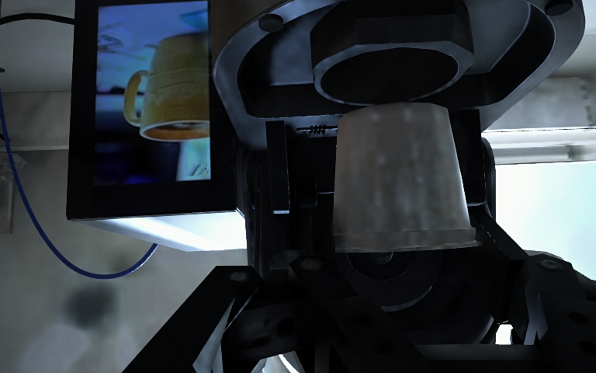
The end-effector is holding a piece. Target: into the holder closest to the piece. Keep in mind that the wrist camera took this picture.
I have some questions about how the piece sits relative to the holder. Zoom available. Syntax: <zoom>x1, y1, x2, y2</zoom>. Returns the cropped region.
<zoom>200, 0, 490, 290</zoom>
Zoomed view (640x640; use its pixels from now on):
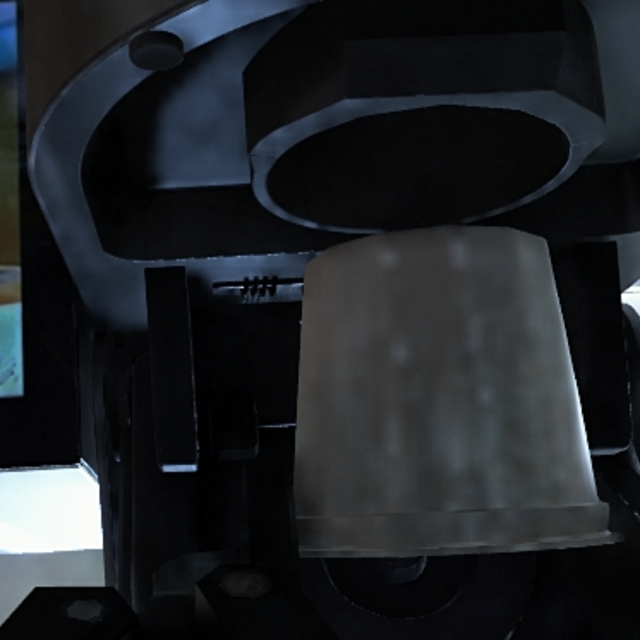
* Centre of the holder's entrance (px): [414, 172]
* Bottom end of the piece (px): [424, 255]
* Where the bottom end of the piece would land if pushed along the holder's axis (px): [416, 175]
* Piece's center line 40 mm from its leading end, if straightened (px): [451, 515]

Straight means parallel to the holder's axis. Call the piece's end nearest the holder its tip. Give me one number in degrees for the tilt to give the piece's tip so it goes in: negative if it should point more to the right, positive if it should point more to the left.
+2°

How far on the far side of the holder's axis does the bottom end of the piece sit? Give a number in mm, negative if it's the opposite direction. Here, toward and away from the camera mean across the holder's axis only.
0.9

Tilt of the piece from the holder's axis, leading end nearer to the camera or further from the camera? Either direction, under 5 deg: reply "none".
Nearer

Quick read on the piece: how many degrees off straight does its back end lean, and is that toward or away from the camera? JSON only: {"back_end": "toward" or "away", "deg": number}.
{"back_end": "away", "deg": 6}
